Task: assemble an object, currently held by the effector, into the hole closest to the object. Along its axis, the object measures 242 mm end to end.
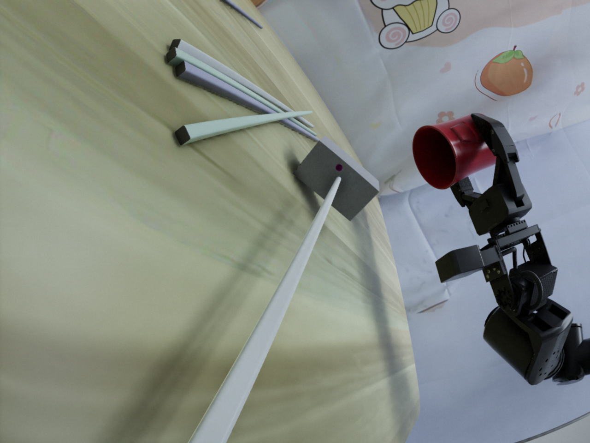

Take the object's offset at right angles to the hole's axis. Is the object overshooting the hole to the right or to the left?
right
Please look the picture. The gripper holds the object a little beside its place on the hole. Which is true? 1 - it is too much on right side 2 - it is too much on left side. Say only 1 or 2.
1
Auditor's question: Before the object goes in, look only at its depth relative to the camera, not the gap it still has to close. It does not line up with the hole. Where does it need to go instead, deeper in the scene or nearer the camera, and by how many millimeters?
Nearer the camera, 6.9 mm
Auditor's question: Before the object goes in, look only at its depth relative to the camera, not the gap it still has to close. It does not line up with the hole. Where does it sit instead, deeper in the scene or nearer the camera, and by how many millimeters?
Deeper in the scene, 6.9 mm
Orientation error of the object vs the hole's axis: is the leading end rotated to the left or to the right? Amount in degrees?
1° right
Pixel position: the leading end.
(338, 178)
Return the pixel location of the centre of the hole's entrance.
(339, 167)
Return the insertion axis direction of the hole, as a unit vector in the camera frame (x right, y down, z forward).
[0.25, -0.41, 0.87]
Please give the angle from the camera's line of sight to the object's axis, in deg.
17
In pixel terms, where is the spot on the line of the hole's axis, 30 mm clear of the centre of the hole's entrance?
(334, 177)
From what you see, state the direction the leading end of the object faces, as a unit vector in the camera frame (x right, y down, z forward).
[0.27, -0.41, 0.87]
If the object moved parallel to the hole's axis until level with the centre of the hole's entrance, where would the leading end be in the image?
(339, 176)
